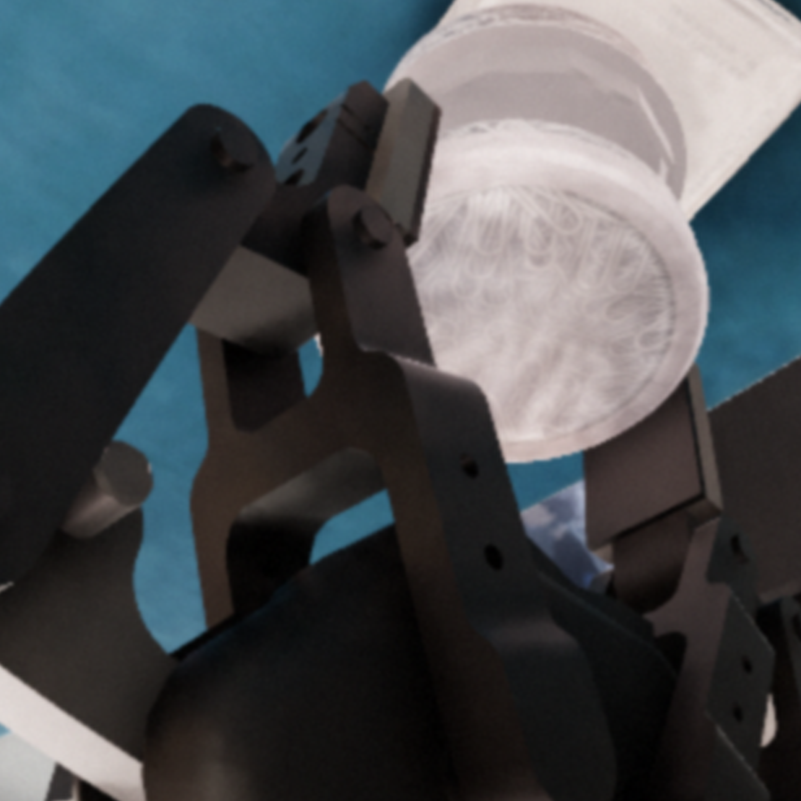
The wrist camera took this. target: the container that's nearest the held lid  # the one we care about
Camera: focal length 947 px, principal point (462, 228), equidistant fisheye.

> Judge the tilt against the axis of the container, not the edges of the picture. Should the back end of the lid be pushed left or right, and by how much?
Left, 3°
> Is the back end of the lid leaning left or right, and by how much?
Right, 3°
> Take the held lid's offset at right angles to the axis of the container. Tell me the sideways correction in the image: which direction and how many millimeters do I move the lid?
Right, 2.5 mm
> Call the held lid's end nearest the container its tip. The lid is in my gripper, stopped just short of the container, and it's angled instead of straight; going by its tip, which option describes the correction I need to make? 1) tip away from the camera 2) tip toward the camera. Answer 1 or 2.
2
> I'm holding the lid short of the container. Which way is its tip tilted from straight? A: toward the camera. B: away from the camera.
B
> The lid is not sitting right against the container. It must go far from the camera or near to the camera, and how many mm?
Near to the camera, by 1.2 mm.
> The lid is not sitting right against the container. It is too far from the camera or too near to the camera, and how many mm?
Too far from the camera, by 1.2 mm.
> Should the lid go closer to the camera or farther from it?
Closer
